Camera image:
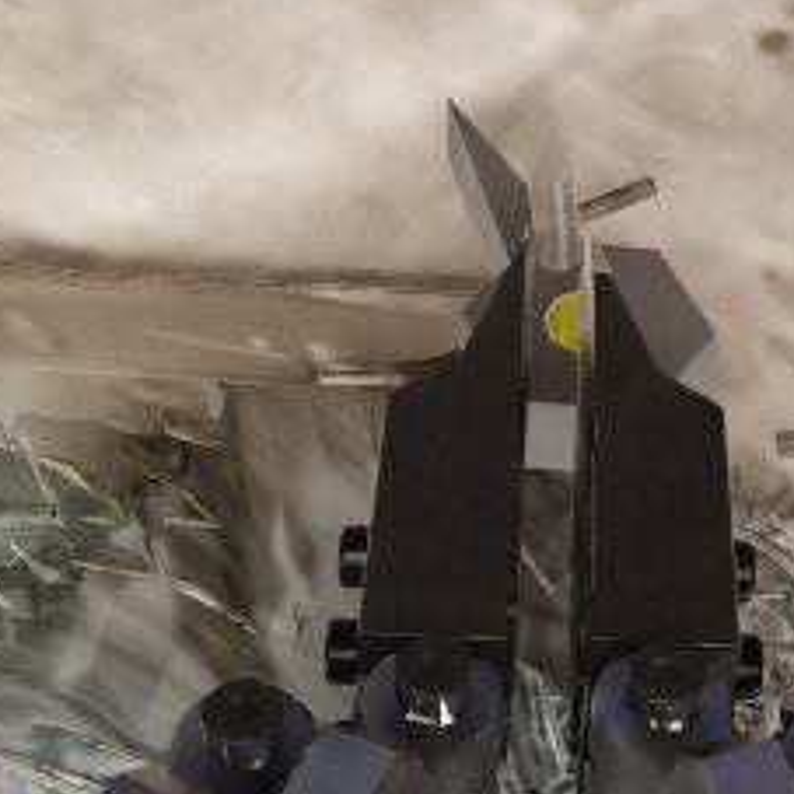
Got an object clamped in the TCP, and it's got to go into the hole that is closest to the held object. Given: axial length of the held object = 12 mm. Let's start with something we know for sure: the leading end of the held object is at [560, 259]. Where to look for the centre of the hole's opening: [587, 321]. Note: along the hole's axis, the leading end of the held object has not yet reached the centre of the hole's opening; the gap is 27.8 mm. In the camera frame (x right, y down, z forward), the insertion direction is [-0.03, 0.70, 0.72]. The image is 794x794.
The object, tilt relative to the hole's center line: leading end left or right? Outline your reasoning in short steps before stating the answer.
Leading end at [560, 259]
10 mm back along its center line: [551, 183]
If it were straight, that would be at [562, 187]
The difference has a component of 11.5 px left
At about 10.36 px/mm, that's 11.5 / 10.36 = 1.1 mm
Its back end leans asin(1.1 / 10) = 6° that way, so its leading end points right
Answer: Right

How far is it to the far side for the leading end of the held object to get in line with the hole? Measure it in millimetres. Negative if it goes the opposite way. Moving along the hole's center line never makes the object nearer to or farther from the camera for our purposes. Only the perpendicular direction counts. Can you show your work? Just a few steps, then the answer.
Leading end at [560, 259], hole at [587, 321]
Gap along the axis ≈ 27.8 mm
Pushed straight in, it lands at [555, 435]
Its miss has a component of 115.0 px to the near side
Scale that way ≈ 6.67 px/mm
Offset = 115.0 / 6.67 = 17.2 mm
Answer: 17.2

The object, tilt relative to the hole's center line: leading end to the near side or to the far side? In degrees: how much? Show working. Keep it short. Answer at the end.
Leading end at [560, 259]
10 mm back along its center line: [551, 183]
If it were straight, that would be at [562, 187]
The difference has a component of 4.0 px to the far side
At about 7.14 px/mm, that's 4.0 / 7.14 = 0.6 mm
Its back end leans asin(0.6 / 10) = 3° that way, so its leading end points to the near side
Answer: 3 degrees to the near side

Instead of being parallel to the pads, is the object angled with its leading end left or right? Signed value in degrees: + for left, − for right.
-8
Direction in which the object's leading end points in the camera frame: [0.08, 0.73, 0.67]
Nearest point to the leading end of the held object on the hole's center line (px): [595, 144]
